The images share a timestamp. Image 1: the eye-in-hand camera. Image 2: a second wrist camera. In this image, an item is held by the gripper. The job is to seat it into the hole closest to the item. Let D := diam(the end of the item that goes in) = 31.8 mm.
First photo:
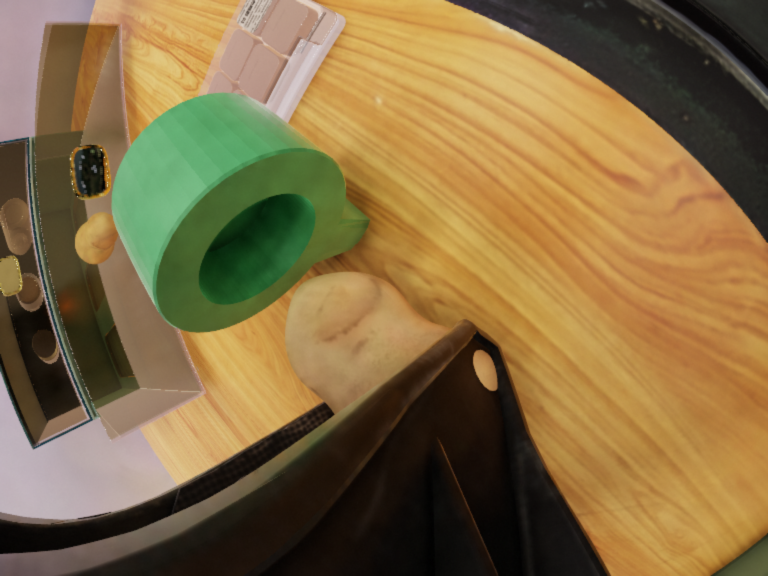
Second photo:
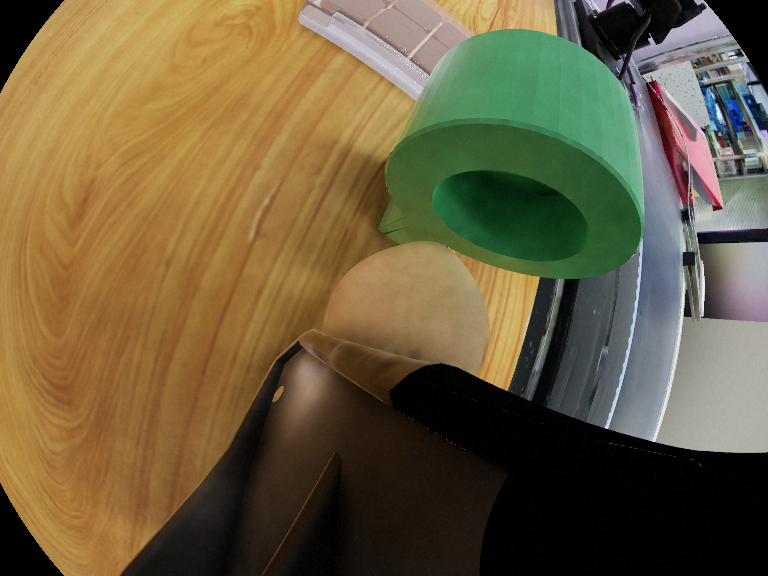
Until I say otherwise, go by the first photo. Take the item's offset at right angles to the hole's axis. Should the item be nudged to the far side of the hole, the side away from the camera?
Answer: No
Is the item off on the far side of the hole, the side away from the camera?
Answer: Yes
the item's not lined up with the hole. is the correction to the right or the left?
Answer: to the left
